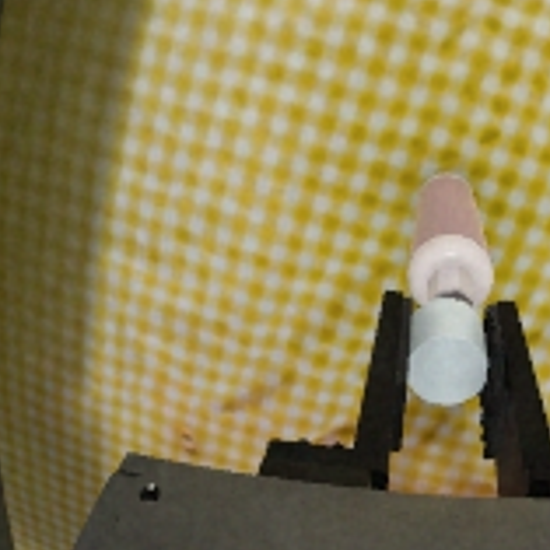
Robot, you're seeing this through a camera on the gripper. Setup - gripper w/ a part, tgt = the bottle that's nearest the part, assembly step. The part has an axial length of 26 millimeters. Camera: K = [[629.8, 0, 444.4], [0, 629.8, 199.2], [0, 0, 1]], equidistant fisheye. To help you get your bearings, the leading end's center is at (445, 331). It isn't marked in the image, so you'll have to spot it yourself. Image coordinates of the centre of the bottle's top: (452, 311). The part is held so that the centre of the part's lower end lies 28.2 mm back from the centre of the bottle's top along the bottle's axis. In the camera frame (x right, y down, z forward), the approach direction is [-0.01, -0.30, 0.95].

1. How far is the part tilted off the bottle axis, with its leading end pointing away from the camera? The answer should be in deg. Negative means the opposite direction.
-0.1
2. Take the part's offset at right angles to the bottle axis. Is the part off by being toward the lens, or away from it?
Toward the lens, 7.1 mm.
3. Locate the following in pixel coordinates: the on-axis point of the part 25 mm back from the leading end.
(447, 371)
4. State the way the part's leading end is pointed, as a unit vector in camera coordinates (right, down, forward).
[-0.02, -0.30, 0.95]
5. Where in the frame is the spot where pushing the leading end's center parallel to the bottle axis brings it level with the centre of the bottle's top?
(444, 295)
